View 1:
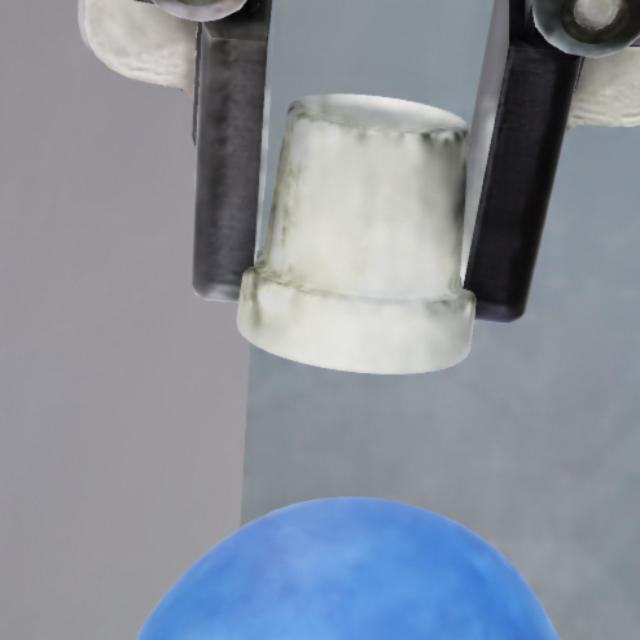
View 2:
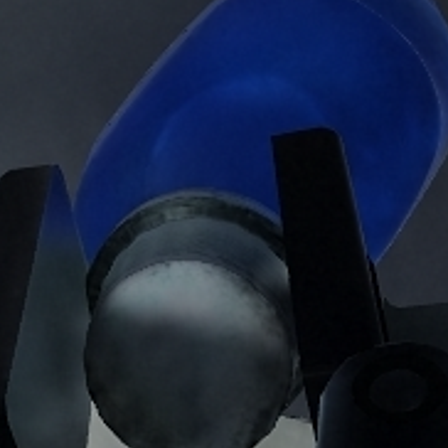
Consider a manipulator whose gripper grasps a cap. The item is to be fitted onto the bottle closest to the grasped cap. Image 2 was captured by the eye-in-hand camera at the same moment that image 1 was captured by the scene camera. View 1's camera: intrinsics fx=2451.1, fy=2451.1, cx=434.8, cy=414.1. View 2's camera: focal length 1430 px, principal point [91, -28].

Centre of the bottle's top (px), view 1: [350, 509]
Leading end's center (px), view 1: [353, 338]
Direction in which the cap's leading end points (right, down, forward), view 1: [-0.12, 0.94, 0.31]
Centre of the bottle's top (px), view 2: [224, 210]
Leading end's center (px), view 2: [204, 303]
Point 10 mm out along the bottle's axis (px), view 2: [214, 221]
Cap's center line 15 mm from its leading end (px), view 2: [194, 338]
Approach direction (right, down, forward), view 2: [0.20, 0.03, 0.98]
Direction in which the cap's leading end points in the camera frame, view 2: [0.14, 0.00, 0.99]
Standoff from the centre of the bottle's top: 21.8 mm
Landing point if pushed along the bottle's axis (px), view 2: [226, 268]
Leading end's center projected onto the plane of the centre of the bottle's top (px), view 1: [342, 528]
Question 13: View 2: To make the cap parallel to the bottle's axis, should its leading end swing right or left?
Right
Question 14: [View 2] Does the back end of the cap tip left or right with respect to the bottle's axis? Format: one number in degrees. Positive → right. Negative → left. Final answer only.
3
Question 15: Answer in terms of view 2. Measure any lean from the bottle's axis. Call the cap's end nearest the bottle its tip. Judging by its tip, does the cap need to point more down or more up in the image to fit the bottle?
down
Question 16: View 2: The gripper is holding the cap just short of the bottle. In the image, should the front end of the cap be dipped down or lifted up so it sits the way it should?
down
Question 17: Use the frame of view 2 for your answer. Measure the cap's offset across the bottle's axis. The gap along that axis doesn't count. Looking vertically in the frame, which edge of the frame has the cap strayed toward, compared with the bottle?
The bottom edge
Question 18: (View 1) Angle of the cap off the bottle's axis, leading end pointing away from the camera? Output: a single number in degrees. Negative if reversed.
2
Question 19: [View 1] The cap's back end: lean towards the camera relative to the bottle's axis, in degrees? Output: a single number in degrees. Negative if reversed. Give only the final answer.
2
